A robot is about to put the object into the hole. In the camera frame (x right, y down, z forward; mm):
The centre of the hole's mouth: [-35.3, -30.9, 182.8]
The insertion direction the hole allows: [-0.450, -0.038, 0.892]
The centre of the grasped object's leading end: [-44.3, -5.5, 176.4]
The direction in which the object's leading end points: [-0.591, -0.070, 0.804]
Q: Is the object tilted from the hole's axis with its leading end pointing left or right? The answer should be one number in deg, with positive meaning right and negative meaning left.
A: -9
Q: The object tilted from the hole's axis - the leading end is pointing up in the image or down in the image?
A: up
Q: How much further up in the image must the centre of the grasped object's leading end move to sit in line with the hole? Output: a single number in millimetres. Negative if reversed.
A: 25
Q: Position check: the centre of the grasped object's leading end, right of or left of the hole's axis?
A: left
